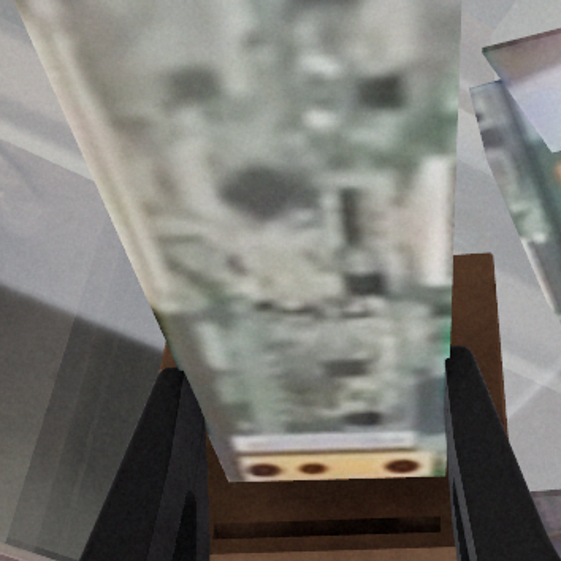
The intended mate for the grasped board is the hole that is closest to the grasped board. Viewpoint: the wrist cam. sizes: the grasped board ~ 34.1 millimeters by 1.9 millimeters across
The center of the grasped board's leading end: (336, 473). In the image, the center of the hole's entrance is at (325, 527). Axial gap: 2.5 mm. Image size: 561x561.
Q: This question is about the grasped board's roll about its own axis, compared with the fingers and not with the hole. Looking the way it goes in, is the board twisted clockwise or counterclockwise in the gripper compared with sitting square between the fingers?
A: It's twisted clockwise in the gripper.
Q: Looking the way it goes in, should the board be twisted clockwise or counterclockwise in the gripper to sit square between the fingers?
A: It should be twisted counterclockwise in the gripper.
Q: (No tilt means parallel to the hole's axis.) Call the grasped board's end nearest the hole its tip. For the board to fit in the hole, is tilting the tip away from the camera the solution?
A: No
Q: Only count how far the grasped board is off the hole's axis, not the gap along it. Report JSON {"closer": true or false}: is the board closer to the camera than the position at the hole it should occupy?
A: {"closer": false}
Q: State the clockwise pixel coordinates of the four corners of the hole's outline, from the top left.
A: (214, 523), (440, 516), (440, 532), (212, 539)
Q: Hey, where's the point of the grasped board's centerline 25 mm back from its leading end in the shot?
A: (322, 406)
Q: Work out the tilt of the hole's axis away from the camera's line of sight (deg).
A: 36
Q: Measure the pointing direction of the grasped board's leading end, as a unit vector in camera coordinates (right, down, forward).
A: [0.08, 0.47, 0.88]
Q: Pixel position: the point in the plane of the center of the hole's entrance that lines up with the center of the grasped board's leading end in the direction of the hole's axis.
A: (338, 483)
